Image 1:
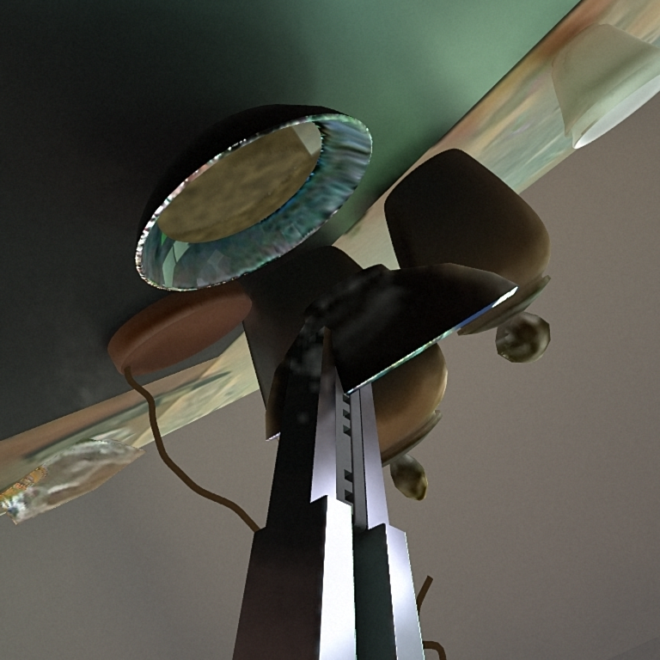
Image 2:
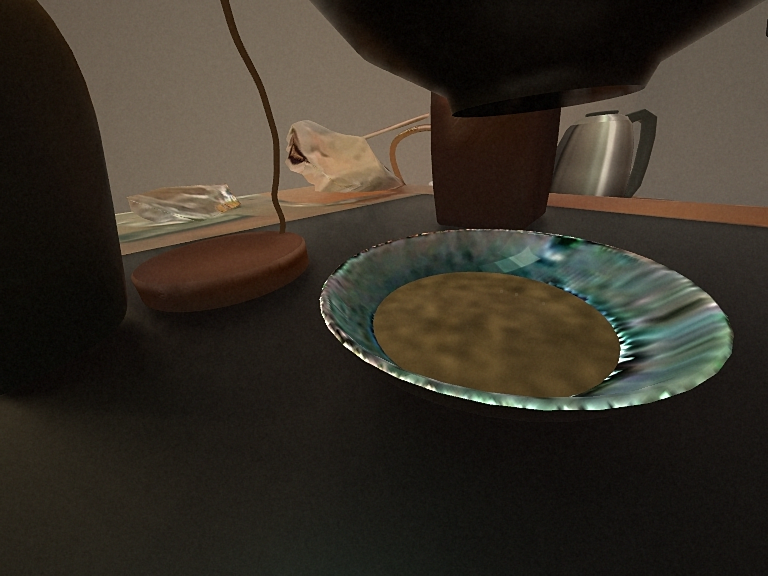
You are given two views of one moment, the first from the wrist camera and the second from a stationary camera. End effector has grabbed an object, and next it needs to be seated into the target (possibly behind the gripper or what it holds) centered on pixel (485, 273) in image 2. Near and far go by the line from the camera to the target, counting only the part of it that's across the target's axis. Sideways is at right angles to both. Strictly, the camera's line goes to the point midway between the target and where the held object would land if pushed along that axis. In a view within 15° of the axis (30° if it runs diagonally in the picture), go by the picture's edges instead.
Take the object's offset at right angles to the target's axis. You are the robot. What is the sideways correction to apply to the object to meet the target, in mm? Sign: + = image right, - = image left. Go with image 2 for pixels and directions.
-6.4 mm

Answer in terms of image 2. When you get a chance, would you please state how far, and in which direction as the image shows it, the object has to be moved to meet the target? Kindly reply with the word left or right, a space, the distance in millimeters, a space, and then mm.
left 6.4 mm

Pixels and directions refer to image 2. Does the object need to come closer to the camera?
No.

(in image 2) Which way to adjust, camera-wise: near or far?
Far.
